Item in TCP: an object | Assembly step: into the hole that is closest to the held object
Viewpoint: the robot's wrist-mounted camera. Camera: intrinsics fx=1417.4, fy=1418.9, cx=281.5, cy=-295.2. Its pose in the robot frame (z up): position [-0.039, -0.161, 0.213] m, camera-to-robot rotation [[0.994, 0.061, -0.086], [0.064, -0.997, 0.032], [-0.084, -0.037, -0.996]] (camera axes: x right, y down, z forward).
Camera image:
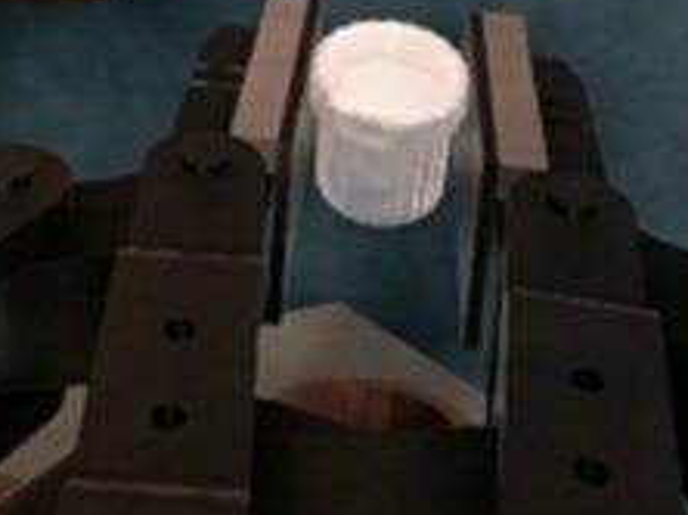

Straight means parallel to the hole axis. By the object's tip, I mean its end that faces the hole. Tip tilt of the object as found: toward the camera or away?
As found, the tip is tilted 27.0° away from the camera.

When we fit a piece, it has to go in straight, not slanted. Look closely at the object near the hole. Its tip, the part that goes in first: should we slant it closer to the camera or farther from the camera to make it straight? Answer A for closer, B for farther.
A

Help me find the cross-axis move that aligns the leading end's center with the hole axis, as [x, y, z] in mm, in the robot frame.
[0.6, 0.0, 3.2]

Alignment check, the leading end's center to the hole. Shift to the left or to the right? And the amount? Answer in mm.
0.6 mm right

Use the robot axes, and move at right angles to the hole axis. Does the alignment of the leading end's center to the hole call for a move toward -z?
No

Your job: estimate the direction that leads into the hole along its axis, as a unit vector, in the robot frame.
[0.00, -1.00, 0.00]

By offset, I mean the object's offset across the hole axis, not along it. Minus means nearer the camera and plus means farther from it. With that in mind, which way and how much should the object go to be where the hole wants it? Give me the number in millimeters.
-3.2 mm
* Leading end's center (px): [379, 181]
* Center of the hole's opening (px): [369, 424]
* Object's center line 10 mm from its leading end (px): [385, 118]
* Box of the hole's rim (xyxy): [282, 385, 456, 469]
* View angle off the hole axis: 65.2°
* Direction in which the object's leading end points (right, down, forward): [-0.04, 0.90, 0.43]
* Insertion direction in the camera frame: [-0.06, 1.00, -0.03]
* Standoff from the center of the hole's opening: 28.2 mm
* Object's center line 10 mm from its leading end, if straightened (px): [384, 99]
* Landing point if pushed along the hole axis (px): [364, 412]
